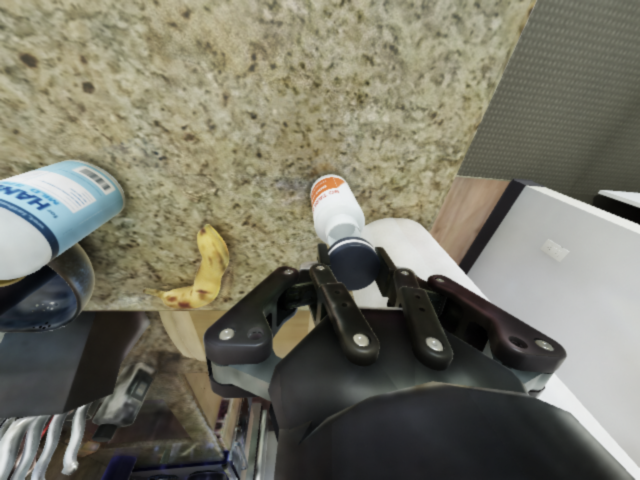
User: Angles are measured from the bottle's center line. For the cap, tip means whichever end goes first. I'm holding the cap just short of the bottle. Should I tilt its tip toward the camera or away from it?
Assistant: Toward the camera.
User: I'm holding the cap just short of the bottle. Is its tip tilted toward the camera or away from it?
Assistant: Away from the camera.
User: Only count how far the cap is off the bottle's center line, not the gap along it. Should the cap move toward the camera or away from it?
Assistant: away
